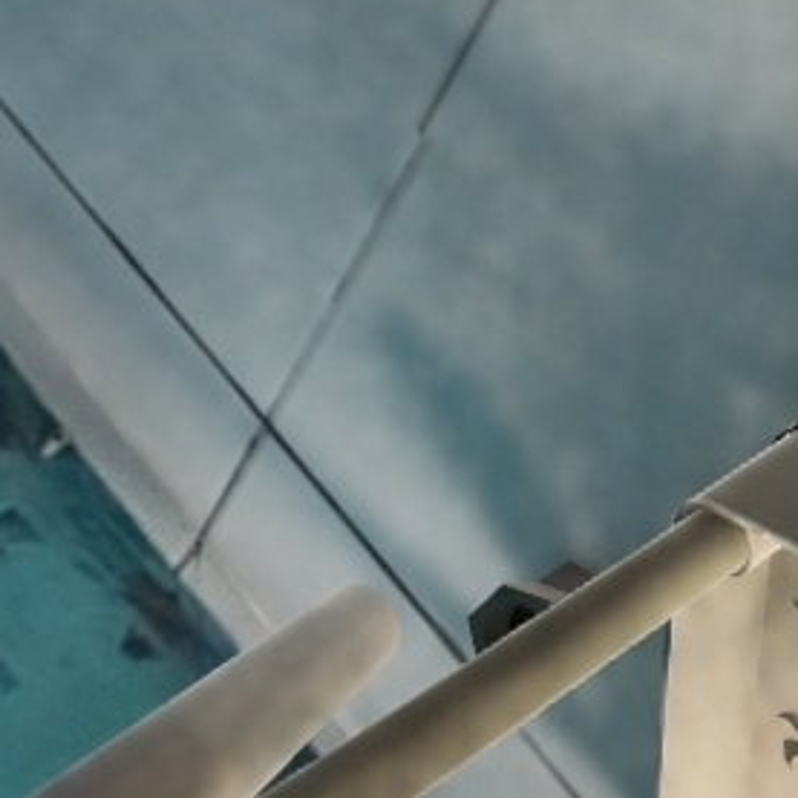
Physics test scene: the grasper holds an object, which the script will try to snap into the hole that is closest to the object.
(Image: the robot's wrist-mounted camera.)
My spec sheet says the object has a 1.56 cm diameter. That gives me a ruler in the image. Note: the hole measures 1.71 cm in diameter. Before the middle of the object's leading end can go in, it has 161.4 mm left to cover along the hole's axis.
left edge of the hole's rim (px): x=483, y=633
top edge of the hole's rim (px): x=512, y=601
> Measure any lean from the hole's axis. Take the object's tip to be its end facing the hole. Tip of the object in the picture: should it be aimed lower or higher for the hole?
lower
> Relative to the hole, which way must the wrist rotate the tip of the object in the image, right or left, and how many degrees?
Right, 5.7 degrees
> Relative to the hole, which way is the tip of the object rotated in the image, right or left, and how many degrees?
Left, 5.7 degrees
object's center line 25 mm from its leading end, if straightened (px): x=308, y=633
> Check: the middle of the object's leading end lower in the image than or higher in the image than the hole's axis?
higher
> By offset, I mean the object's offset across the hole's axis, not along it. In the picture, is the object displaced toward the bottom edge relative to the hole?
No
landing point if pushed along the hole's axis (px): x=542, y=606
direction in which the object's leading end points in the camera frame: [0.20, 0.05, 0.98]
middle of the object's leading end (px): x=357, y=628
